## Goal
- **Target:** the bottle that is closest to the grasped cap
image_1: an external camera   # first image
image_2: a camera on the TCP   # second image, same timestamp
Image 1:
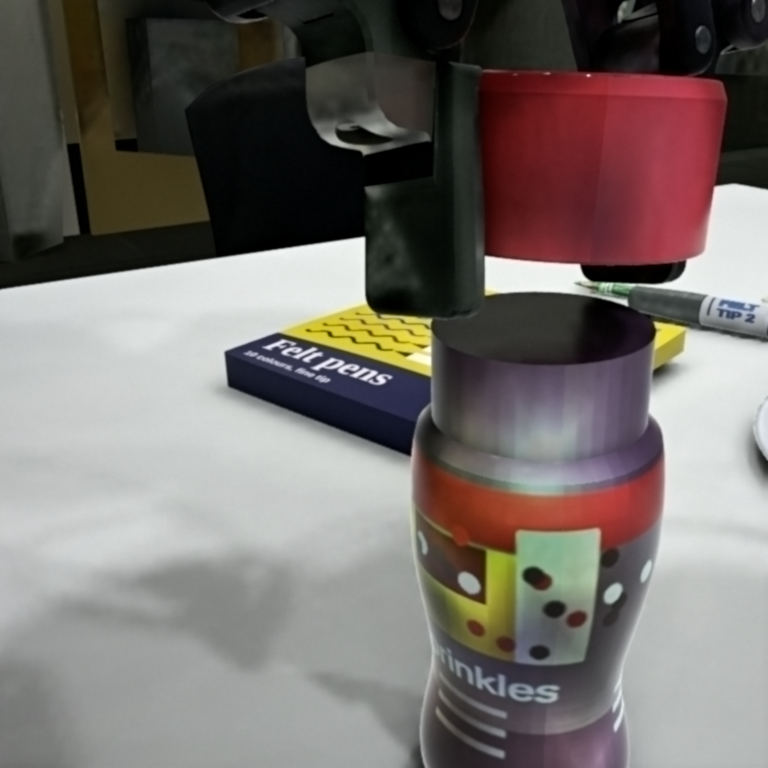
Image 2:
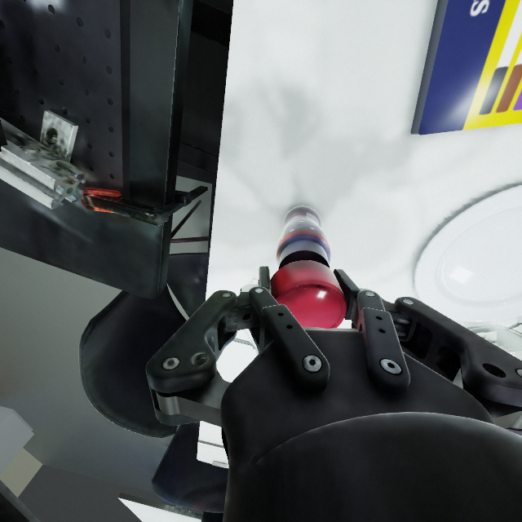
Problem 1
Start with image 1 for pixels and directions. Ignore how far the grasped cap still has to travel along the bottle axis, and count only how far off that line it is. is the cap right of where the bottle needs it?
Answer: yes
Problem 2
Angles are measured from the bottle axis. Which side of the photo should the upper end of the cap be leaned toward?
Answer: The left.
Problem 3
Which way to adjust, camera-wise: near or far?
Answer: Far.
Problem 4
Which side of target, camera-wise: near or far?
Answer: Near.
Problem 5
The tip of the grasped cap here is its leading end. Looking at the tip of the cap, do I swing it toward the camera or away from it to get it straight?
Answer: Away
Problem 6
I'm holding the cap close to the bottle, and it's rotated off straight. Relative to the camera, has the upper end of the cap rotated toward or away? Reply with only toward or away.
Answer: away
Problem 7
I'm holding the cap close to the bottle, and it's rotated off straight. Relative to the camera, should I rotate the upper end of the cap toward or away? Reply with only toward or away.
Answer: toward
